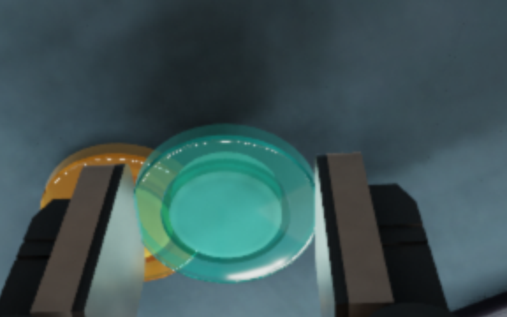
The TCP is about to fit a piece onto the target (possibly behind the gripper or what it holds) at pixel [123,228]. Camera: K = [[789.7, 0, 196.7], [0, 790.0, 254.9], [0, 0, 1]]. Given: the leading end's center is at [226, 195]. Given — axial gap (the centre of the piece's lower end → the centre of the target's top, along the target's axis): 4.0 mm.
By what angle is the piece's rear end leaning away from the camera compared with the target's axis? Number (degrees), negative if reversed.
-1
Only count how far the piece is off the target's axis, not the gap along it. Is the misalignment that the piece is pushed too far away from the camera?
No
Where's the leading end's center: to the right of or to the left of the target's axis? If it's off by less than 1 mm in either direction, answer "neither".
right
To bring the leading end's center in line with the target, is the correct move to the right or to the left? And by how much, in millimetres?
left, 17.1 mm
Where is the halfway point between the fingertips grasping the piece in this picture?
[224, 231]
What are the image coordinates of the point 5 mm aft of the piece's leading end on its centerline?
[225, 215]
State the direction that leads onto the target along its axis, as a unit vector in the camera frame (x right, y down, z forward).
[0.05, -0.70, 0.72]
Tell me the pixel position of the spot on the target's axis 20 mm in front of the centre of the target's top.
[108, 311]
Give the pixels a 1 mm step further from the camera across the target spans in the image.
4.1
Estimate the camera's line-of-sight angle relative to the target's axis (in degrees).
43°
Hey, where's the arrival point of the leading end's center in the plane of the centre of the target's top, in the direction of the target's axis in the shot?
[226, 180]
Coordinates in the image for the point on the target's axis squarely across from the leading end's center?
[120, 243]
